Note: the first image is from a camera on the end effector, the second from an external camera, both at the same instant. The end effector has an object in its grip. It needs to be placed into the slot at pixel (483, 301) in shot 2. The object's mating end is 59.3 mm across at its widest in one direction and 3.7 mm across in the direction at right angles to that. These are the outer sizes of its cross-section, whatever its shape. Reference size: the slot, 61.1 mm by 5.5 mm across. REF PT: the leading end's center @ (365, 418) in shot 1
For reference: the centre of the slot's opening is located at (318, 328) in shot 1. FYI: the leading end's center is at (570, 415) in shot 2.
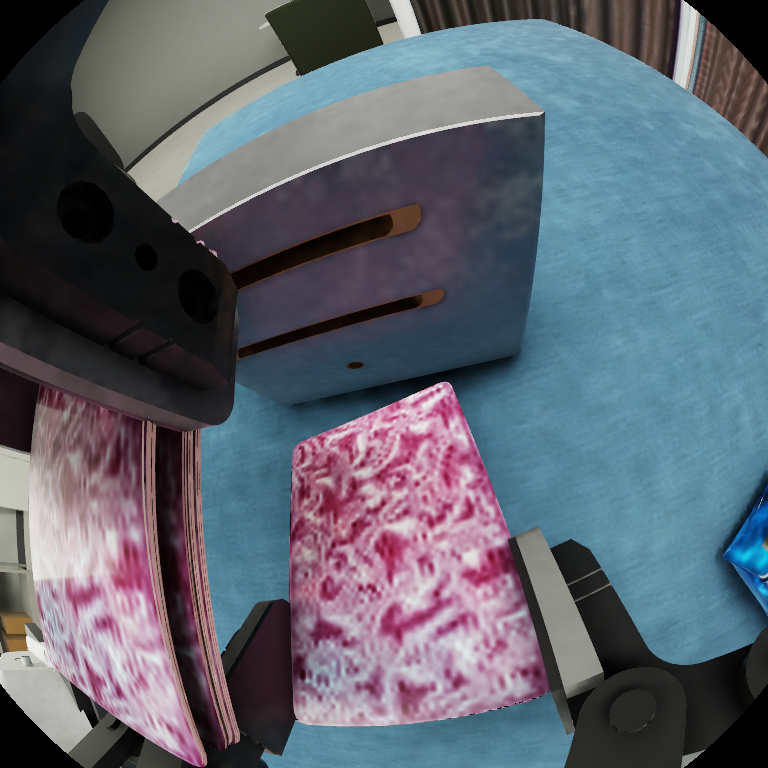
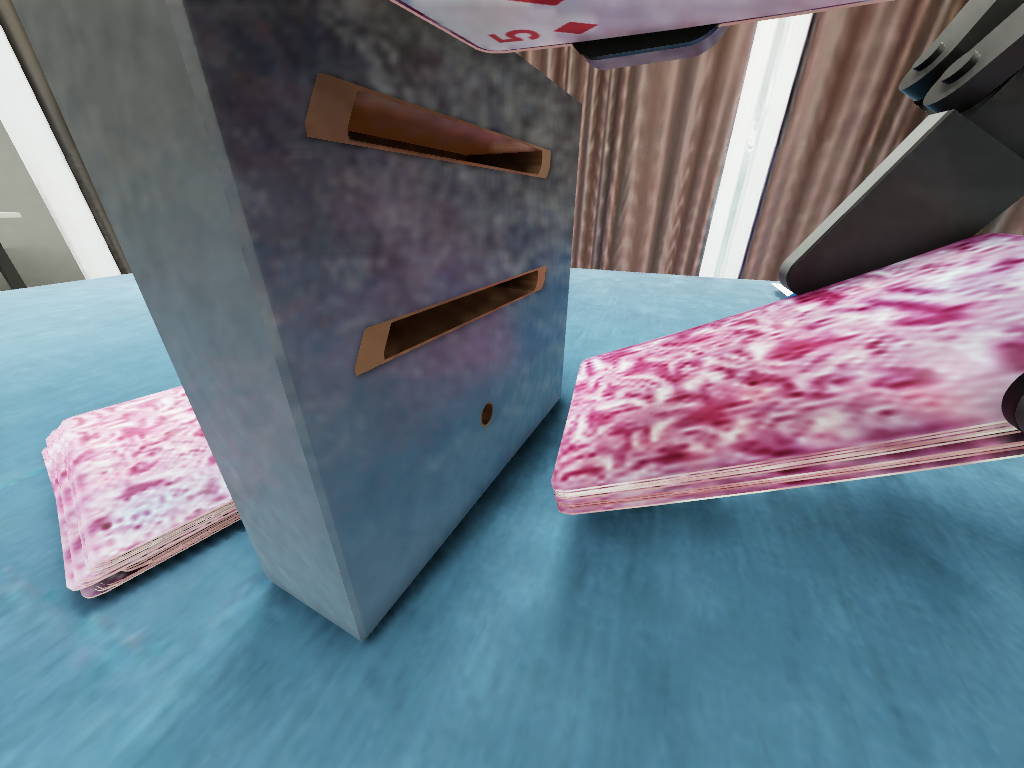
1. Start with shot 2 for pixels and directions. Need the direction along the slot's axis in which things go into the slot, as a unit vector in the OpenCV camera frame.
[-0.89, -0.20, 0.40]

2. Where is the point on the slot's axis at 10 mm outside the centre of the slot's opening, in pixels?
(524, 307)

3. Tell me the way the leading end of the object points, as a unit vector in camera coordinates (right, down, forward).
[-0.86, 0.28, 0.42]

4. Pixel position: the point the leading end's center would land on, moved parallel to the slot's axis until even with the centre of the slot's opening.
(492, 396)

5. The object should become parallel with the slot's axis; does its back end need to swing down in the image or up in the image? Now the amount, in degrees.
Down, 28°

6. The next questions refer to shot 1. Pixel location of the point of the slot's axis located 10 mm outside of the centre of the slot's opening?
(319, 360)

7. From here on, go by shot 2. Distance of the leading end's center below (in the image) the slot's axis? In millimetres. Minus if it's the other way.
+22

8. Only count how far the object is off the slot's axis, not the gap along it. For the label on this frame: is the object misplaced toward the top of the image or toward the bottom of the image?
Bottom

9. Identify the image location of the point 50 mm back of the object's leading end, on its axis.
(834, 346)

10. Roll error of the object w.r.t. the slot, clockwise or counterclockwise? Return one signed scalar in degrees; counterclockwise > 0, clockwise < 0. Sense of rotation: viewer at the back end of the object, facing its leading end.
+4

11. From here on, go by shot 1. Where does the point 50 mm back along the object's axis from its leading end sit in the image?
(385, 570)

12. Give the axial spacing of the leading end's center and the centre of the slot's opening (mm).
21 mm

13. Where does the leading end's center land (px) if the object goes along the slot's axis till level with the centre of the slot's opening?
(359, 359)

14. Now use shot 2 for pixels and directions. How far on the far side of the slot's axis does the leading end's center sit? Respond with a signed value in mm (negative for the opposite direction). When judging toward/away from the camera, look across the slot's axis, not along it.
+13

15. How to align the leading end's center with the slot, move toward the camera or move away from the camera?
Toward

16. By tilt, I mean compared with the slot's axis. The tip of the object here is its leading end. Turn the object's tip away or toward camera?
toward

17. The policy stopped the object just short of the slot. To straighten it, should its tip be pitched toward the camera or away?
Its tip should be pitched toward the camera.

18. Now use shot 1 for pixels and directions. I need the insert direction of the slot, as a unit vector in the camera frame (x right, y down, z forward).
[-0.12, -0.93, 0.36]

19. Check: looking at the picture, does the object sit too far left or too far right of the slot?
Too far right

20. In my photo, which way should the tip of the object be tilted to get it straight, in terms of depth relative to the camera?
Toward the camera

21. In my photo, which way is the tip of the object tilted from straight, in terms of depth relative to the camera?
Away from the camera
